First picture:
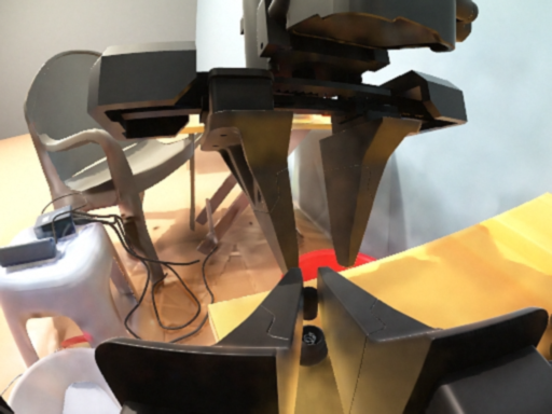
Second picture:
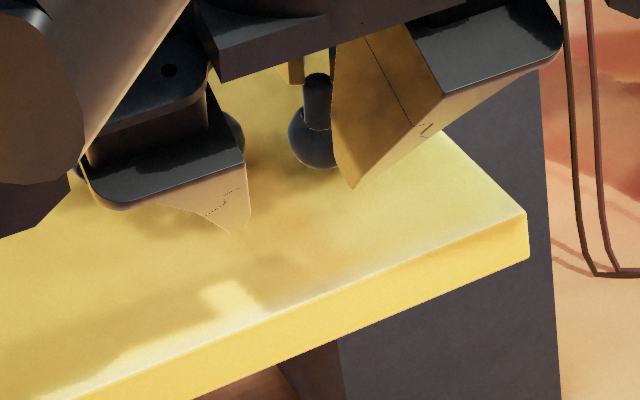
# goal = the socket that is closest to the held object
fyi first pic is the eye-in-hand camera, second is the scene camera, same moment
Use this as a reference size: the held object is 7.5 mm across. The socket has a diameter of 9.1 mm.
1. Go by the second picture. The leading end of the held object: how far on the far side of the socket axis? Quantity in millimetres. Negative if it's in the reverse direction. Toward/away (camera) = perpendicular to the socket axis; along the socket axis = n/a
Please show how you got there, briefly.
The second picture: lower end at (320, 122), socket at (318, 110)
The first picture: lower end at (308, 314), socket at (310, 335)
Let g be the gap along the axis, d the offset away from the second picture's camera, and s the offset to the right in the second picture
s ≈ -0.1 mm
In the second picture it looks -2.8 mm out along the axis: 0.84 g + 0.55 d = -2.8
In the first picture it looks 8.2 mm out along the axis: 0.63 g - 0.74 d - 0.23 s = 8.2
Solving: g = 2.5 mm, d = -8.9 mm
Answer: -8.9
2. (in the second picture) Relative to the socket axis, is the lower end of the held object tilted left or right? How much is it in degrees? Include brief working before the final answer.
Lower end at (320, 122)
10 mm back along its center line: (318, 89)
If it were straight, that would be at (314, 88)
The difference has a component of 3.4 px right
At about 4.07 px/mm, that's 3.4 / 4.07 = 0.8 mm
Its top leans asin(0.8 / 10) = 5° that way, so its lower end points left
Answer: 5° left
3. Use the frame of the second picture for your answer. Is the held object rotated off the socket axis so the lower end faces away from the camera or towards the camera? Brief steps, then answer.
Lower end at (320, 122)
10 mm back along its center line: (318, 89)
If it were straight, that would be at (314, 88)
The difference has a component of 1.2 px towards the camera
At about 2.19 px/mm, that's 1.2 / 2.19 = 0.5 mm
Its top leans asin(0.5 / 10) = 3° that way, so its lower end points away from the camera
Answer: Away
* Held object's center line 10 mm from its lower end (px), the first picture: (309, 296)
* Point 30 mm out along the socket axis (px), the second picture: (301, 9)
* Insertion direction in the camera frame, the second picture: [0.13, 0.80, 0.59]
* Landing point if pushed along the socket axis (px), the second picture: (321, 130)
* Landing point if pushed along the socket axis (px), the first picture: (307, 318)
